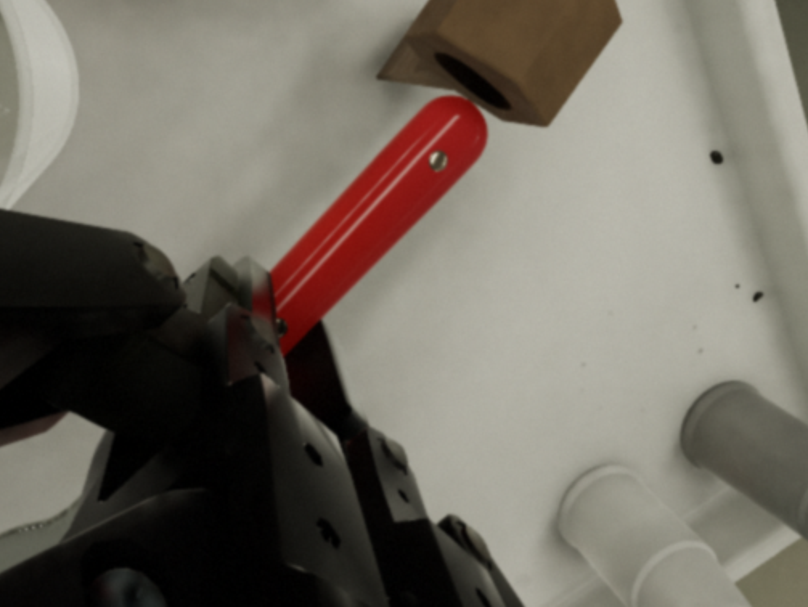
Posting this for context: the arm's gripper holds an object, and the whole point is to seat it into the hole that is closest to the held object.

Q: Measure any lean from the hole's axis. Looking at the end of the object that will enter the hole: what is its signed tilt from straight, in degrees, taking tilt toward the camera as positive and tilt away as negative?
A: -11°

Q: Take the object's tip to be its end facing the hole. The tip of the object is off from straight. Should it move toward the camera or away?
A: toward

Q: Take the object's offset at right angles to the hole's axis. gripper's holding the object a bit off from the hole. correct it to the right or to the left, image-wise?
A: to the left

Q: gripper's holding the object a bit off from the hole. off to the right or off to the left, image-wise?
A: to the right

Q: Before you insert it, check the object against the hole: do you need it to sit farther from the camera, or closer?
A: Closer

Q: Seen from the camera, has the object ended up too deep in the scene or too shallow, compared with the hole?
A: Too deep

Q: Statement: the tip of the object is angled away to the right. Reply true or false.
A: true

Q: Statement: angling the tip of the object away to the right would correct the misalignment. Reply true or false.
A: false
